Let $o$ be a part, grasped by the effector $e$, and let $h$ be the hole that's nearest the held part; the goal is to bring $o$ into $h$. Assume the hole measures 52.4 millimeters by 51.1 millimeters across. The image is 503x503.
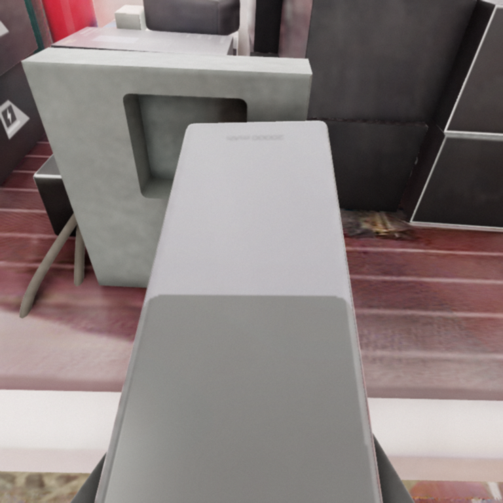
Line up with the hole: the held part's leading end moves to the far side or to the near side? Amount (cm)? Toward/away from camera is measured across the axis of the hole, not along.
far side, 0.97 cm
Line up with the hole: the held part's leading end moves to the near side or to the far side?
far side
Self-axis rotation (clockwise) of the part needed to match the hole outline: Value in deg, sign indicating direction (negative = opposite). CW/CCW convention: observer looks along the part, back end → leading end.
4
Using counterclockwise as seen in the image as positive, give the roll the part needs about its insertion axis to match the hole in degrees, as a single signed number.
-4
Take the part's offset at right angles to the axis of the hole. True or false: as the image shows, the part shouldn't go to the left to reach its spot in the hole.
False
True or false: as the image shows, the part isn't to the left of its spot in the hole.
True
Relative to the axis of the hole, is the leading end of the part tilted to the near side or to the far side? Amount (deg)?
near side, 12 degrees
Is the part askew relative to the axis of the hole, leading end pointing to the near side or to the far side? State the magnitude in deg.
near side, 12 degrees
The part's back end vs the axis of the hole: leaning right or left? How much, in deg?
right, 3 degrees
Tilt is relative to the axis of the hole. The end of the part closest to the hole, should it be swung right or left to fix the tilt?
It should be swung right.
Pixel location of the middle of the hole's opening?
(189, 153)
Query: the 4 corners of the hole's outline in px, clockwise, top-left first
(121, 93), (247, 98), (245, 202), (141, 197)
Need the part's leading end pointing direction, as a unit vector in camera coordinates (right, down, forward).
[0.04, -0.80, 0.60]
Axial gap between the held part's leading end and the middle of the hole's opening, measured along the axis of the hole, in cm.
1.95 cm
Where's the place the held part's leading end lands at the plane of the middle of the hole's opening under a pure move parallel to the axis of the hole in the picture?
(259, 151)
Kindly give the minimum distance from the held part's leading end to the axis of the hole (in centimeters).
3.24 cm
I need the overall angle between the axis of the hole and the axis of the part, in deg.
12 degrees
